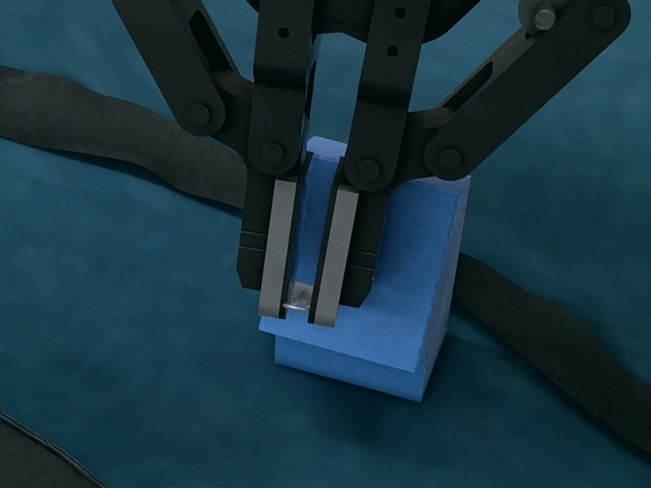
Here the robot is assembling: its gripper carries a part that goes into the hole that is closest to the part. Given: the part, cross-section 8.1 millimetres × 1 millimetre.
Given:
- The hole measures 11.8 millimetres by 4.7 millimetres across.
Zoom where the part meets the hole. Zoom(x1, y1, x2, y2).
zoom(260, 240, 380, 360)
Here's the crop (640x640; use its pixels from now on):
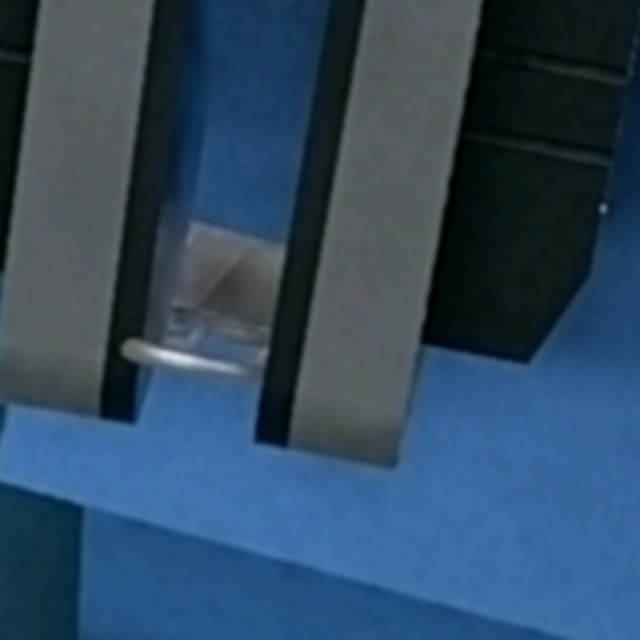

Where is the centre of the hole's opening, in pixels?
(291, 304)

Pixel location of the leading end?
(239, 327)

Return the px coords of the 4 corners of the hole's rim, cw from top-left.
(187, 228), (415, 290), (395, 380), (167, 317)

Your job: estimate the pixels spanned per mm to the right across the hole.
19.8

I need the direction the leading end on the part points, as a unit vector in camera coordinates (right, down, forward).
[0.05, -0.02, 1.00]

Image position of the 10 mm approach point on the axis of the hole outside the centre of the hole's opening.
(246, 357)

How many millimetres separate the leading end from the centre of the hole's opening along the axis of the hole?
10.8 mm

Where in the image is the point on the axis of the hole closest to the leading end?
(242, 361)

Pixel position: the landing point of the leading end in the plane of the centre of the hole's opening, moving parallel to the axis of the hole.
(287, 270)

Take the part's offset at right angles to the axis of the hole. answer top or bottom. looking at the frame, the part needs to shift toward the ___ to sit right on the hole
bottom

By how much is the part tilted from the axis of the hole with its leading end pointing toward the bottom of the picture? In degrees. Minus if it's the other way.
12

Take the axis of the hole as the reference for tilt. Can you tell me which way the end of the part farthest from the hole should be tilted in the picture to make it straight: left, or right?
Left
